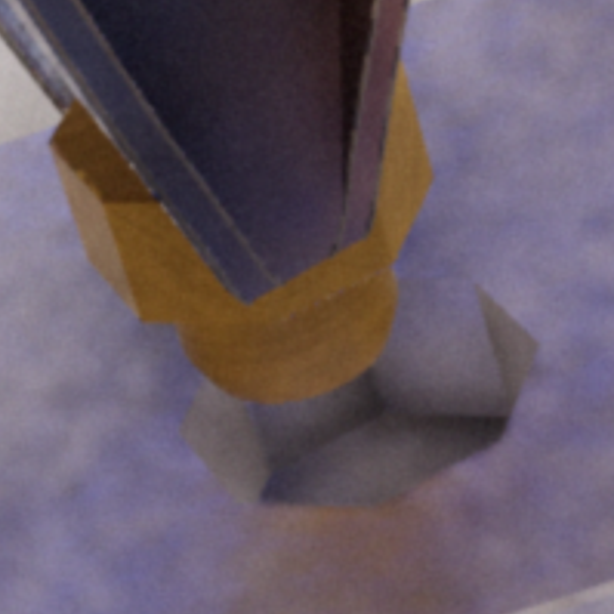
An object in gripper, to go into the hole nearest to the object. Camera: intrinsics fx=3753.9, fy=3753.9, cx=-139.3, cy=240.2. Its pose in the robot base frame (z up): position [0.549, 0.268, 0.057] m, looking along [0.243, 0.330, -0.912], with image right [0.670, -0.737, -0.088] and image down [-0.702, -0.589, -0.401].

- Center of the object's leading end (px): (298, 343)
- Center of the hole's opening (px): (356, 388)
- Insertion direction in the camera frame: [0.32, 0.77, 0.55]
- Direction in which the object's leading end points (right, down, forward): [0.30, 0.79, 0.54]
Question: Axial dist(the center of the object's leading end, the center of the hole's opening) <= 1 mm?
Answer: Yes
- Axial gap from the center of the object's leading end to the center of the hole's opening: 0 mm
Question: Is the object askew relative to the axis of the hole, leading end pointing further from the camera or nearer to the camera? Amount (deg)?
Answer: Nearer, 1 degree
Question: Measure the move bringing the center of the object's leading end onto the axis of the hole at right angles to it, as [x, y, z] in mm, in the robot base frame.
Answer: [-1.0, -5.9, 3.8]
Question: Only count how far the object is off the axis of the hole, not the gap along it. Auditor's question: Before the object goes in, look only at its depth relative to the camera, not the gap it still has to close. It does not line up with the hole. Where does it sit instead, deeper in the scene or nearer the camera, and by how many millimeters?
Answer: Deeper in the scene, 7 mm
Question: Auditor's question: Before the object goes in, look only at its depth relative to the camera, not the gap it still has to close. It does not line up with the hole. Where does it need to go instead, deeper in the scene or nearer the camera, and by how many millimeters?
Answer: Nearer the camera, 7 mm
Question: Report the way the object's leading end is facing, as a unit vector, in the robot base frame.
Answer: [-0.22, -0.51, -0.83]
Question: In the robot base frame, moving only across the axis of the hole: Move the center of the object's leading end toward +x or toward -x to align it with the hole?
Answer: -x
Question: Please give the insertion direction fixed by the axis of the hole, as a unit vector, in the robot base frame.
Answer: [-0.20, -0.51, -0.84]
